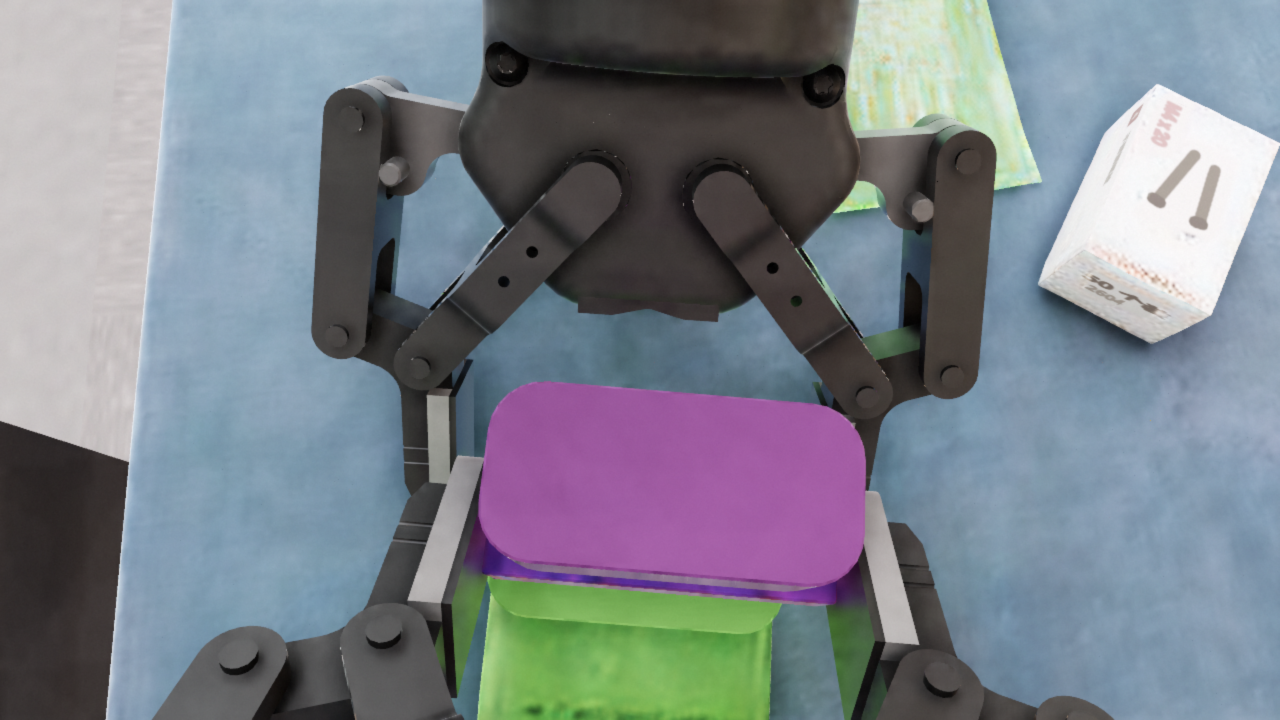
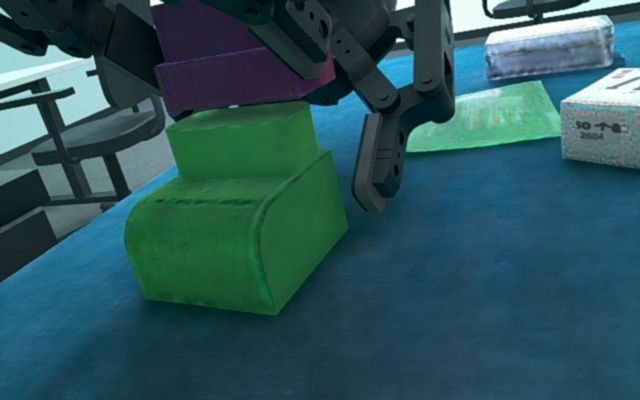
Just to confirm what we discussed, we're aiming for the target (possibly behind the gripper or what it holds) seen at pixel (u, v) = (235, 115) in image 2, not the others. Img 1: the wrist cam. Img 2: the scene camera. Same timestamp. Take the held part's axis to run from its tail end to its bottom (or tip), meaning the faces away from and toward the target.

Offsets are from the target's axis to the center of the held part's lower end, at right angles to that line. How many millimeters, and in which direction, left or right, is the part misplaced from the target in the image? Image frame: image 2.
7.8 mm, right

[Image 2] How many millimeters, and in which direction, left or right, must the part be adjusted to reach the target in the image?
7.8 mm, left

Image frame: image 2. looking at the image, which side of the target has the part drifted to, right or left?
right

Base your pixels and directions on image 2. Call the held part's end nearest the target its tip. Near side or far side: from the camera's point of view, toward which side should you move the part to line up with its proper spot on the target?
Near side

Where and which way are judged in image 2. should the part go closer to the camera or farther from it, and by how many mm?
closer to the camera, 4.2 mm

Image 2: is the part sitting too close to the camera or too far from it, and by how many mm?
too far from the camera, 4.2 mm
